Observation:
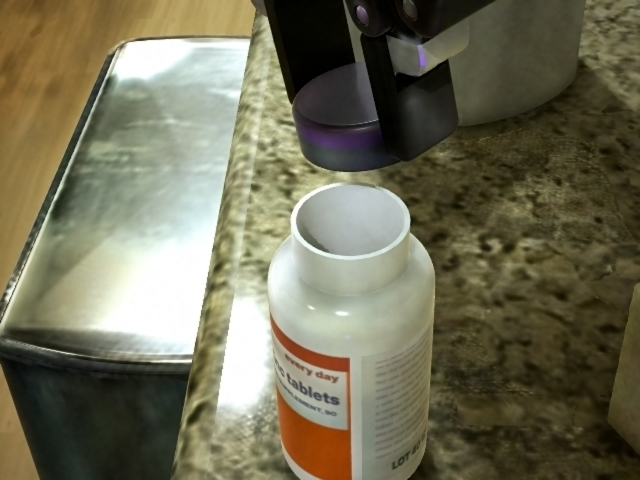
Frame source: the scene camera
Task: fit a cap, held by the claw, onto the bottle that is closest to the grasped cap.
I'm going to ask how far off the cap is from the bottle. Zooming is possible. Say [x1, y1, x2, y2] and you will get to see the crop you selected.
[230, 70, 520, 360]
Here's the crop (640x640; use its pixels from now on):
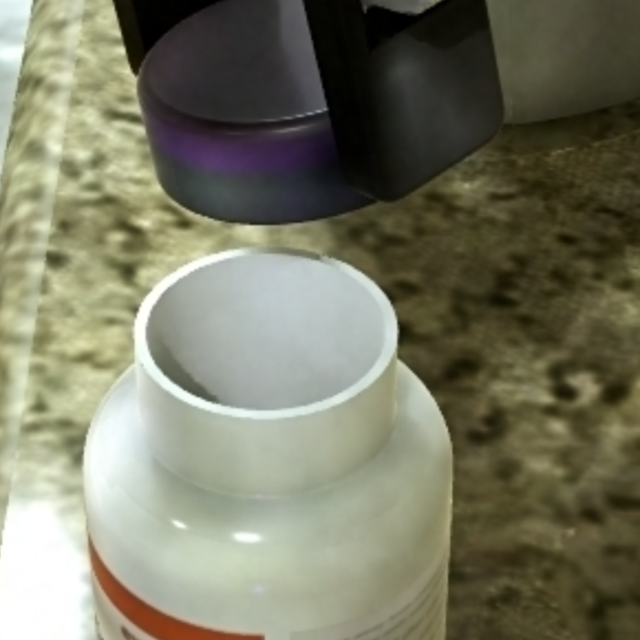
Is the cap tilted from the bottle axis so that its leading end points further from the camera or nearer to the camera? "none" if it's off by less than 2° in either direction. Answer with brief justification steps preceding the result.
If it were straight, the cap would be seen about 54° from end-on
It's seen about 61° from end-on
Its tail end leans 61 - 54 = 7° further from the camera, so its leading end points nearer to the camera
=> Nearer
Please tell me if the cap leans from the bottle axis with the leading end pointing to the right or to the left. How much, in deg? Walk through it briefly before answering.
Leading end at (307, 142)
10 mm back along its center line: (293, 73)
If it were straight, that would be at (307, 77)
The difference has a component of 13.9 px to the left
At about 8.02 px/mm, that's 13.9 / 8.02 = 1.7 mm
Its tail end leans asin(1.7 / 10) = 10° that way, so its leading end points to the right
=> Right, 10°
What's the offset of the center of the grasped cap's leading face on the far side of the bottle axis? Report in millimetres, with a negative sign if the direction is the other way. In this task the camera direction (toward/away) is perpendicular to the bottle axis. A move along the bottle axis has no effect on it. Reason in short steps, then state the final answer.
Leading end at (307, 142), bottle at (265, 329)
Gap along the axis ≈ 19.7 mm
Pushed straight on, it lands at (307, 263)
Its miss has a component of 65.9 px further from the camera
Scale that way ≈ 4.89 px/mm
Offset = 65.9 / 4.89 = 13.5 mm
=> 13.5
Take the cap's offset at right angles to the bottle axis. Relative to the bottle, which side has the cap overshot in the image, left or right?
Right
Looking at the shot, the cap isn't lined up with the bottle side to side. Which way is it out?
Right
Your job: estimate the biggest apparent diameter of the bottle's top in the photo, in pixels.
264 px
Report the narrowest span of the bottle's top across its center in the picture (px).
171 px
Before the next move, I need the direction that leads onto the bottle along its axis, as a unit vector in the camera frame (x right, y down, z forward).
[0.03, 0.75, 0.66]
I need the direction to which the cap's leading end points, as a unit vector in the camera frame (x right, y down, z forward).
[0.20, 0.80, 0.56]
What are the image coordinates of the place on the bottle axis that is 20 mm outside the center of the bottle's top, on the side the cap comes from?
(263, 205)
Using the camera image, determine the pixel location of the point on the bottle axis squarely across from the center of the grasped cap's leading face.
(263, 207)
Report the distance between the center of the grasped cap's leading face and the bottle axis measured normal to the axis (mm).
14.6 mm
